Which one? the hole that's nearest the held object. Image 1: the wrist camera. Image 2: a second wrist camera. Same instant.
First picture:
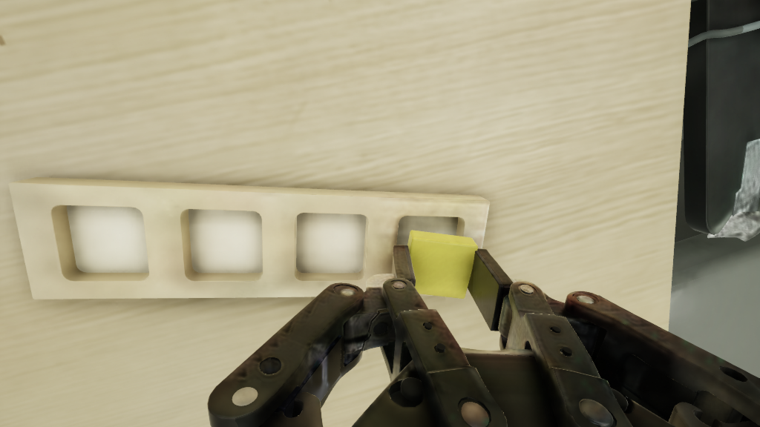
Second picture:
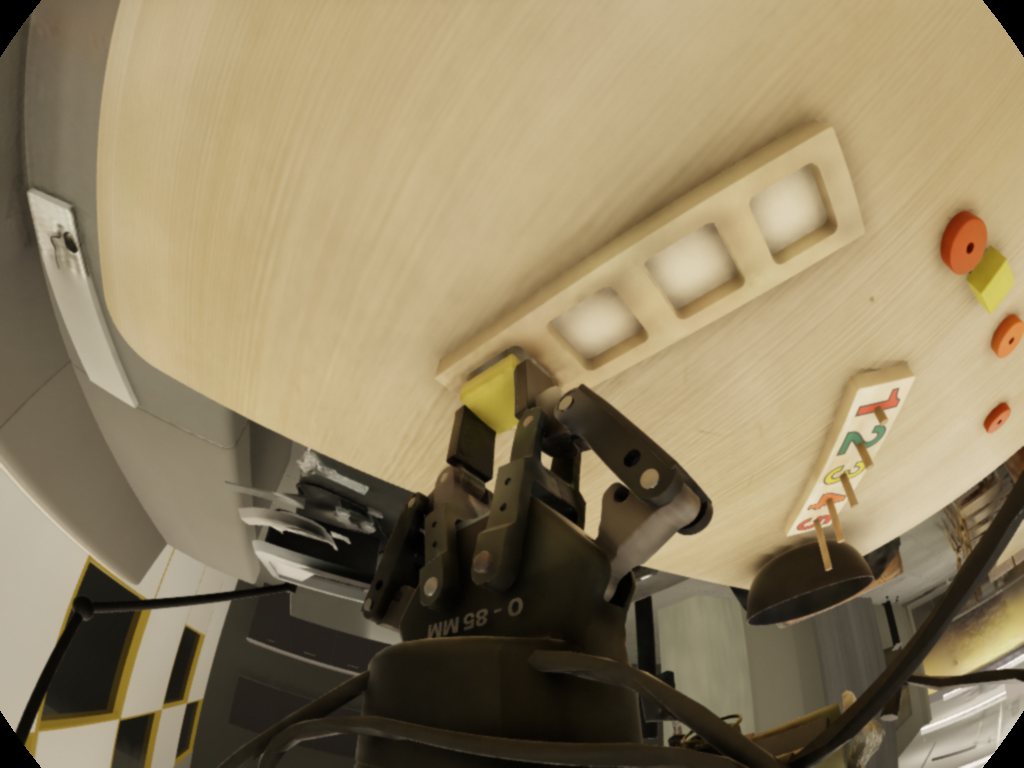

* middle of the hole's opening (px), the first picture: (429, 249)
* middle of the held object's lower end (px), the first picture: (435, 259)
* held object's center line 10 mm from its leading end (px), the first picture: (439, 269)
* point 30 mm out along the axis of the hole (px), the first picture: (449, 274)
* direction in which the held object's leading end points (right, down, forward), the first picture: [-0.03, -0.32, 0.95]
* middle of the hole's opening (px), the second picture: (513, 382)
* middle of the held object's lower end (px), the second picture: (505, 389)
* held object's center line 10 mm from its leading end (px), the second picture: (504, 402)
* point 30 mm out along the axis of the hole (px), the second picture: (509, 429)
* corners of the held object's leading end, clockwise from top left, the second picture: (460, 385), (512, 352), (549, 392), (498, 421)
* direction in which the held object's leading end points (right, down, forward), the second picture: [0.02, -0.60, 0.80]
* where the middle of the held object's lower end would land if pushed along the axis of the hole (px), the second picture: (506, 380)
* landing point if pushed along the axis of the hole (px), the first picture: (432, 255)

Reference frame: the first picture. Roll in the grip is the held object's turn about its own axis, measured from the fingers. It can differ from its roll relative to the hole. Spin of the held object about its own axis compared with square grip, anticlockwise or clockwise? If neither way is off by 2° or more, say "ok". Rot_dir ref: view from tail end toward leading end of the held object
clockwise

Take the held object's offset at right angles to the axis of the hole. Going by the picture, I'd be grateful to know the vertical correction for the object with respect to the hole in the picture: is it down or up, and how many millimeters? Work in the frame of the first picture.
Up, 3.4 mm

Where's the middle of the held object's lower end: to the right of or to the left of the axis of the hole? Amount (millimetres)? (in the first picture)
1.8 mm right

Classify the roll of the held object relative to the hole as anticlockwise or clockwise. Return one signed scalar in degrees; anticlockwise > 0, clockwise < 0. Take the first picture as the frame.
-3.7

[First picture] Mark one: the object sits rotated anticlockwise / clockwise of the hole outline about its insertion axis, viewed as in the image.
clockwise

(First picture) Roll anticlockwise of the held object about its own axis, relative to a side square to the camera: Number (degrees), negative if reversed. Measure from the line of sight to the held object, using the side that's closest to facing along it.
-31.0

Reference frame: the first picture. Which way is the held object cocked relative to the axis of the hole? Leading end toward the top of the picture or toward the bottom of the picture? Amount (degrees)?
3.2° up

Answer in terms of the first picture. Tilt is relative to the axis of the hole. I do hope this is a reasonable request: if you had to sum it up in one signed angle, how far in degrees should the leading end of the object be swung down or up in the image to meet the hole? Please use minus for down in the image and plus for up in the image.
-3.2°
